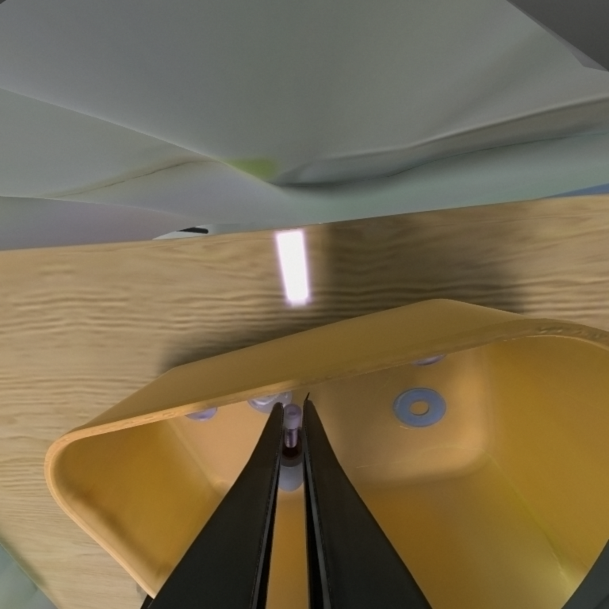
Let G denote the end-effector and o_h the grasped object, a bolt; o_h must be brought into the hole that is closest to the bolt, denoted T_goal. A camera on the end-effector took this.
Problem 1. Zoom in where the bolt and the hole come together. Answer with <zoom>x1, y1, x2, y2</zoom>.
<zoom>240, 380, 340, 480</zoom>
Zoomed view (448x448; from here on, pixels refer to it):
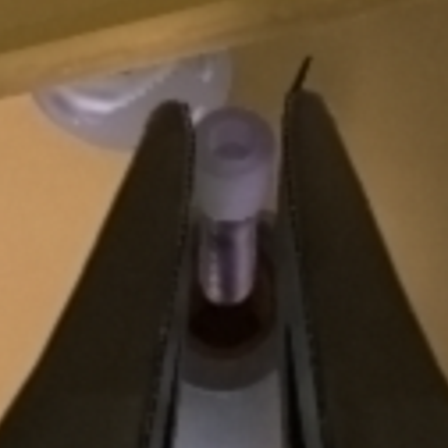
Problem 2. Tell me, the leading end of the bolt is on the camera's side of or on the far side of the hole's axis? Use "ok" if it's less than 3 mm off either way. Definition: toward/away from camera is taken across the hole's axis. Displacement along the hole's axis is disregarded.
ok
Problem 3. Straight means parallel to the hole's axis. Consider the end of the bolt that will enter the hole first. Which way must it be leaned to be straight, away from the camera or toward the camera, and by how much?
Away from the camera, 7.9°
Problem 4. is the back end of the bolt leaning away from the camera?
yes
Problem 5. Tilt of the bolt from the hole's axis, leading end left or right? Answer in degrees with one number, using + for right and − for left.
-0.3
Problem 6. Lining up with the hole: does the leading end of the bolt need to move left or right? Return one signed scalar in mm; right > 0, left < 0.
-0.1
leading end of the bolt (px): [226, 279]
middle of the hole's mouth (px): [225, 294]
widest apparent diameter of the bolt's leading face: 54 px
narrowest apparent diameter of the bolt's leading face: 52 px
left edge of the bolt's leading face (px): [200, 279]
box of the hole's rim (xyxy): [179, 245, 271, 347]
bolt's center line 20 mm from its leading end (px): [231, 156]
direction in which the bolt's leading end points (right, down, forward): [-0.05, 0.93, 0.36]
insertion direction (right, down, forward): [-0.05, 0.87, 0.49]
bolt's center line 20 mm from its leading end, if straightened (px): [230, 180]
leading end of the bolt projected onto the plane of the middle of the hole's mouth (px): [226, 294]
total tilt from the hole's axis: 7.9°
